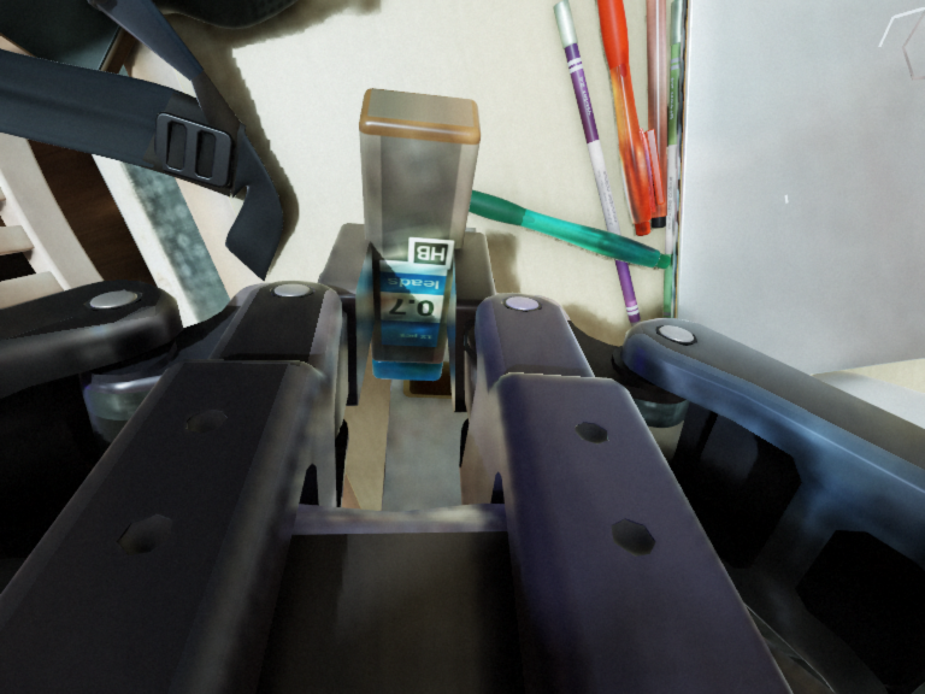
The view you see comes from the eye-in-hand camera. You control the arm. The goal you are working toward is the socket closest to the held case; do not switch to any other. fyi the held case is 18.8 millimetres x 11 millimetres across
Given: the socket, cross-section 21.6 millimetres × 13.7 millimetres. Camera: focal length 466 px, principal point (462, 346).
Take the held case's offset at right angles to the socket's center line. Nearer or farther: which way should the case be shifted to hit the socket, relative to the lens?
Farther

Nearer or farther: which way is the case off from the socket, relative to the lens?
Nearer

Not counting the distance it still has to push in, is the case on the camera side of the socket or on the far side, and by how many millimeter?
On the camera side, 10 mm.

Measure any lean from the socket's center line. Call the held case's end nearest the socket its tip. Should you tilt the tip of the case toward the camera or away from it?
toward

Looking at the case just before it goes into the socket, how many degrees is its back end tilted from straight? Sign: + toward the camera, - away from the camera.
+12°

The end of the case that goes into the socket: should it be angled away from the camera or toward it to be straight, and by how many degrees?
Toward the camera, 12°

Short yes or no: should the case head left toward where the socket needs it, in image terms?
No

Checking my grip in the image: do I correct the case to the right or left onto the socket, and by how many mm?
Right, 11 mm
